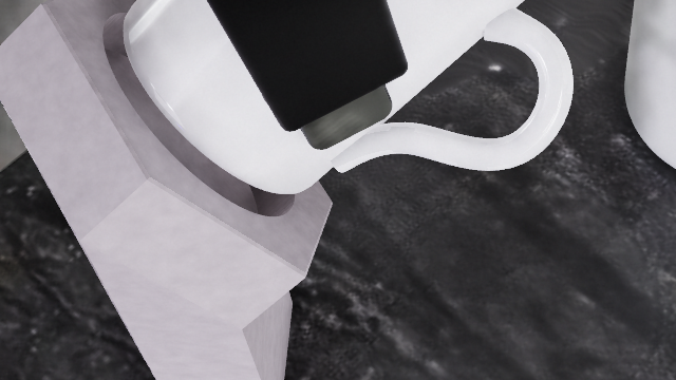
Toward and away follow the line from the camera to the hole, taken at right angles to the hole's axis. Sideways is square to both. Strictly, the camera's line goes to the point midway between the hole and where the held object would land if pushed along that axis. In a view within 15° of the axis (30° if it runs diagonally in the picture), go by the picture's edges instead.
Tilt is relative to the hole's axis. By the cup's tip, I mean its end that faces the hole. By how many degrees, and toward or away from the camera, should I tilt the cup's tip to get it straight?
3 degrees, toward the camera.

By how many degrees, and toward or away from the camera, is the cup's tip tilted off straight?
3 degrees, away from the camera.

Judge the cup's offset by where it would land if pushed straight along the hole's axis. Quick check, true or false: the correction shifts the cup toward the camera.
True

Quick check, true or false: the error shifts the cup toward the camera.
False

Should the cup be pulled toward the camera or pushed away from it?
pulled

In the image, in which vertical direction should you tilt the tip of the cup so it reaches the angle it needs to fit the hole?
Up

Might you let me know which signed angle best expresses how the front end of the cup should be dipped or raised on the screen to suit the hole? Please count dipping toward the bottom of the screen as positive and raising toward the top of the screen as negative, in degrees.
-2°
